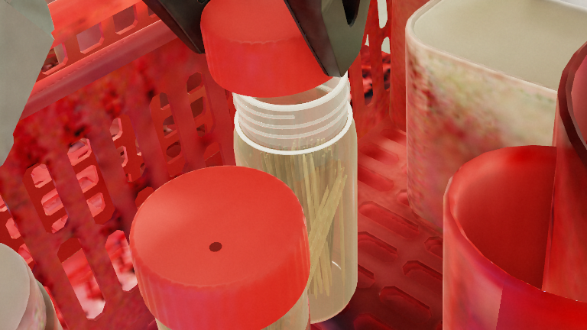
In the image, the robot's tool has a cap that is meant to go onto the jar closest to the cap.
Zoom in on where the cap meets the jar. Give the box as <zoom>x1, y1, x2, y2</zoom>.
<zoom>200, 0, 410, 210</zoom>
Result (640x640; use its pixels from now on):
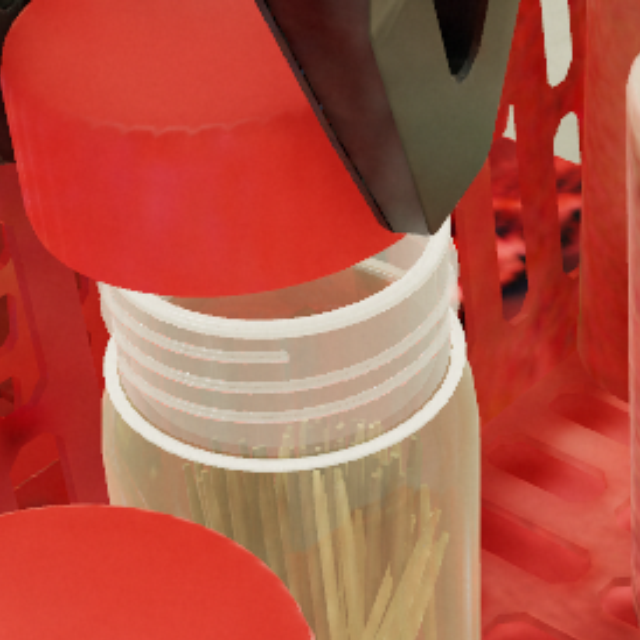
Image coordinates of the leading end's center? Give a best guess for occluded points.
[241, 170]
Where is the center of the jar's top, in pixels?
[273, 223]
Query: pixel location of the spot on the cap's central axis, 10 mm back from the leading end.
[227, 80]
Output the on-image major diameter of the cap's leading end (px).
438
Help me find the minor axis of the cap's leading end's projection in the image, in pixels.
232
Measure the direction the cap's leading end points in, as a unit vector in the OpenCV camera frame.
[0.12, 0.75, 0.65]
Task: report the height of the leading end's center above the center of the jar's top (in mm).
3.9
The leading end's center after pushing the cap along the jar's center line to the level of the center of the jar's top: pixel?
[244, 203]
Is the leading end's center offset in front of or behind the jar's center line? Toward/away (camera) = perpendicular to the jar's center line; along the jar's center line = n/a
Behind
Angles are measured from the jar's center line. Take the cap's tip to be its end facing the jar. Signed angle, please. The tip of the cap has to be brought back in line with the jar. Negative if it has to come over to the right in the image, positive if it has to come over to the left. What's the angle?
3.6°
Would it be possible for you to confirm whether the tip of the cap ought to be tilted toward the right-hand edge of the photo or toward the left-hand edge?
It ought to be tilted toward the left-hand edge.
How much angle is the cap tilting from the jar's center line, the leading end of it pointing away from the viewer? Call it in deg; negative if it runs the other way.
-0.6
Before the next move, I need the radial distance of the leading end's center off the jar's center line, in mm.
4.8
